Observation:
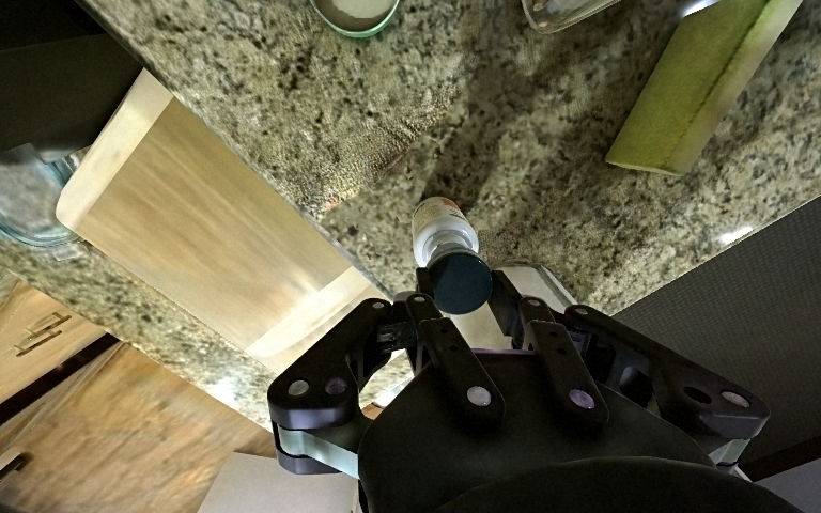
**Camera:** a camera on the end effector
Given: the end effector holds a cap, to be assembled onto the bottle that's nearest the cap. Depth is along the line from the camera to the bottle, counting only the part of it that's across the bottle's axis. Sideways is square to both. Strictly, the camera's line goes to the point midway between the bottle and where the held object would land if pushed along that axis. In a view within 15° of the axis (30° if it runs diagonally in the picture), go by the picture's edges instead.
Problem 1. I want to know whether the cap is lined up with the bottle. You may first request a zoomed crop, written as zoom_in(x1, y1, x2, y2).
zoom_in(400, 220, 510, 330)
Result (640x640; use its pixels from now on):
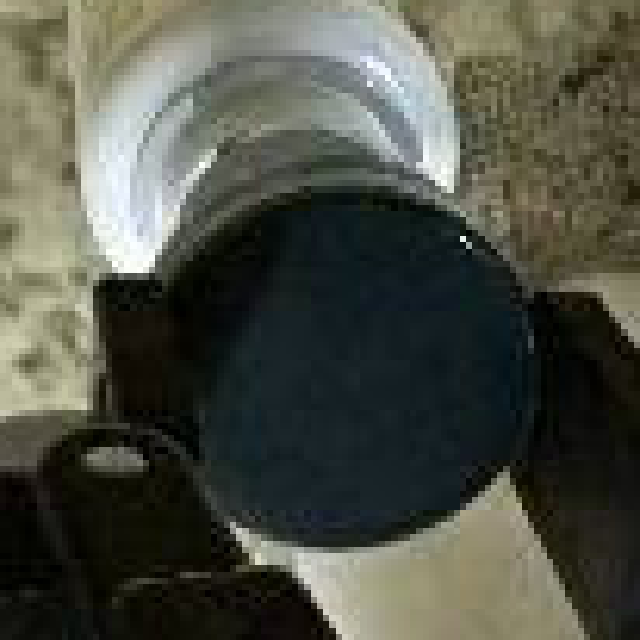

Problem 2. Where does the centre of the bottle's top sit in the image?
(294, 242)

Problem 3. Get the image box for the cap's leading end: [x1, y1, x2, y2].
[138, 153, 513, 494]

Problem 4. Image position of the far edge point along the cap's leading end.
(377, 485)

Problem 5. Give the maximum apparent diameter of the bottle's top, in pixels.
266

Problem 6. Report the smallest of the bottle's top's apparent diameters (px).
235

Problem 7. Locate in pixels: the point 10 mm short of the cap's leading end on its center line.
(337, 371)

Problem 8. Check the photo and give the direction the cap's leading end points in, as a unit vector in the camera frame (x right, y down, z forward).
[0.02, -0.34, 0.94]

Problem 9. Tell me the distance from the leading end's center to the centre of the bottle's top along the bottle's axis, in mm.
22.3

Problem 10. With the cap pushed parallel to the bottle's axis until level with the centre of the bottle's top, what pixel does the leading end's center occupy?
(294, 243)

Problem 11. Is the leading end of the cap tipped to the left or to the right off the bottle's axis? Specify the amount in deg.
0 degrees

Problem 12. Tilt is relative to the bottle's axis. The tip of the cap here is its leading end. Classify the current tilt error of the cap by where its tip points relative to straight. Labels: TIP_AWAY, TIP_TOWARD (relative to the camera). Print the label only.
TIP_AWAY

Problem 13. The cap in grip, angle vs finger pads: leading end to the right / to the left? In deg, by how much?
2 degrees right
